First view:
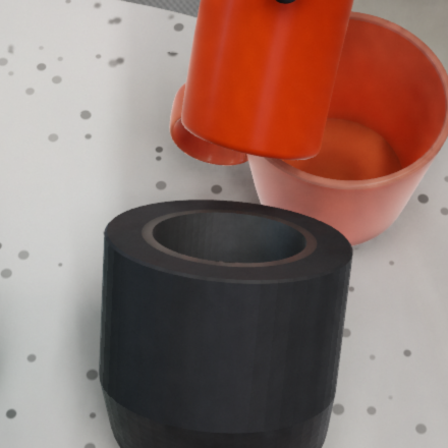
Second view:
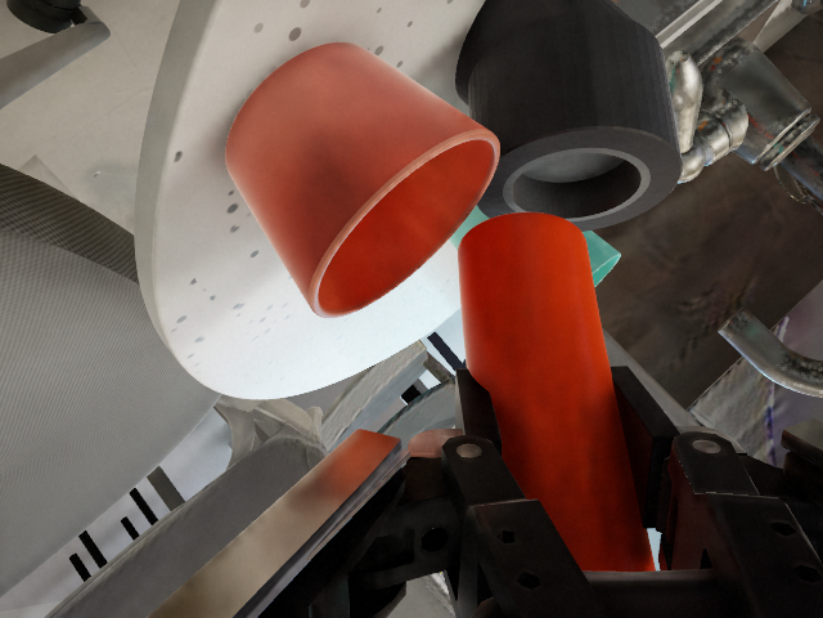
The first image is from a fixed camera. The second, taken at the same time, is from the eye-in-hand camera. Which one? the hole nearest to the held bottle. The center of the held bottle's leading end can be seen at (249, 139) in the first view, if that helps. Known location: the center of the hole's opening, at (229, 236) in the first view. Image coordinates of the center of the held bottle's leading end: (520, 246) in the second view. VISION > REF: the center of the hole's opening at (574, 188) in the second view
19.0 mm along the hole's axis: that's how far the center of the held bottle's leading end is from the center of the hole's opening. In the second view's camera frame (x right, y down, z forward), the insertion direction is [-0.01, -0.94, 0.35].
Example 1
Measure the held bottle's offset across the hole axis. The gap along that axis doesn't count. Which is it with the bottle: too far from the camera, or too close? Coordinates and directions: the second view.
Too close to the camera, 6.1 mm.
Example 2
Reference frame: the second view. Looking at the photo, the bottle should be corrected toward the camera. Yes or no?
No
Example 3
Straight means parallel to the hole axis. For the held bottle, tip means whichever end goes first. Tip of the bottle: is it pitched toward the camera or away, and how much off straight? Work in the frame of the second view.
Away, 7.8°
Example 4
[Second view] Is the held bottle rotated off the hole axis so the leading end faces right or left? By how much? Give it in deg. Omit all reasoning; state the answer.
left, 0.5°
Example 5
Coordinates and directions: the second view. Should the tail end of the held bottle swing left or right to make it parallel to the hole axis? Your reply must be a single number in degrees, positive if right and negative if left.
-0.5
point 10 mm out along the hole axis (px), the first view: (233, 194)
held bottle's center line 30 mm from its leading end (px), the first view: (277, 14)
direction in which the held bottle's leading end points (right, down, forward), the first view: [-0.23, 0.91, 0.33]
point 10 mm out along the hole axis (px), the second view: (578, 220)
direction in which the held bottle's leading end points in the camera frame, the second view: [0.01, -0.88, 0.47]
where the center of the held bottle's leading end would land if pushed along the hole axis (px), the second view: (516, 185)
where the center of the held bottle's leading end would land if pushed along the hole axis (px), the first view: (243, 215)
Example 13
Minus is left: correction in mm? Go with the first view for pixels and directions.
-2.7 mm
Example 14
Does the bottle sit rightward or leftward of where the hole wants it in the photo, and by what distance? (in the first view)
Rightward, 2.7 mm
